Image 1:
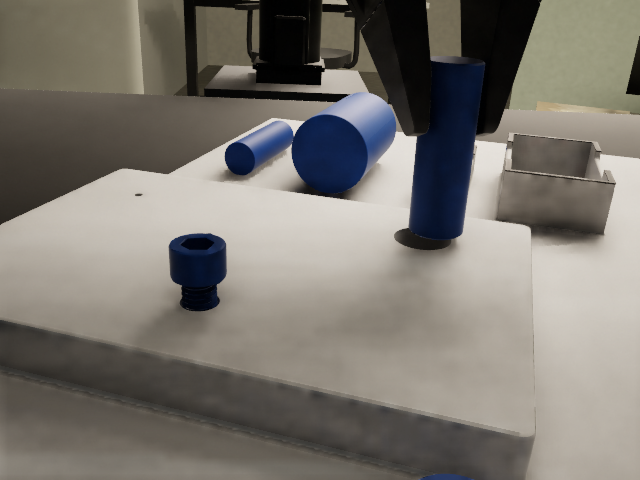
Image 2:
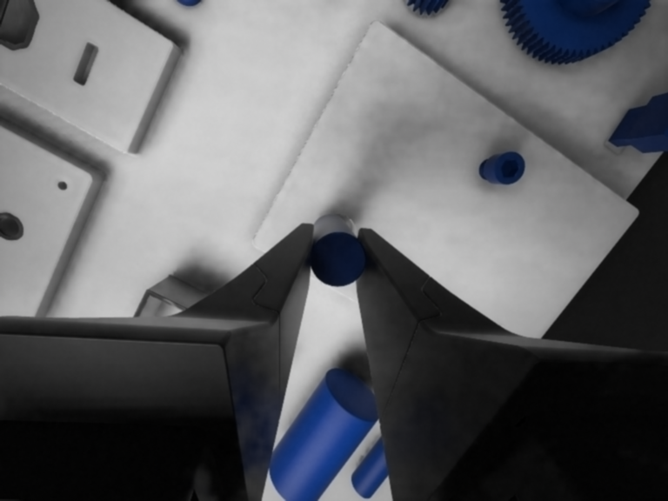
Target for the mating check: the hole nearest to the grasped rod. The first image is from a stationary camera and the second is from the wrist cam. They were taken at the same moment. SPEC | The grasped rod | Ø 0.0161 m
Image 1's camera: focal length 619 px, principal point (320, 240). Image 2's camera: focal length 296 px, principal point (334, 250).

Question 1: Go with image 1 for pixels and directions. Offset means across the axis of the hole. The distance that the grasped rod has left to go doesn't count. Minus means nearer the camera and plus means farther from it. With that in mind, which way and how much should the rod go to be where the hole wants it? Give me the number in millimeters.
-1 mm

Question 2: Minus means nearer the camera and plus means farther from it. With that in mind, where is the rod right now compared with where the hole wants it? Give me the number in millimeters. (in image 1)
+1 mm

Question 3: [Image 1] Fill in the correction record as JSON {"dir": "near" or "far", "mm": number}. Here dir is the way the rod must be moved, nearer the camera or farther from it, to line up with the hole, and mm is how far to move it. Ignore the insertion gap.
{"dir": "near", "mm": 1}

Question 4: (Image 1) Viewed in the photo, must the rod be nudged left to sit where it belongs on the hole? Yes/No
Yes

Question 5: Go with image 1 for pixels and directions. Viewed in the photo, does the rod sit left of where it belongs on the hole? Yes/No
No

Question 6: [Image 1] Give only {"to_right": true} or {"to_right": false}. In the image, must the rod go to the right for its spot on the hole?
{"to_right": false}
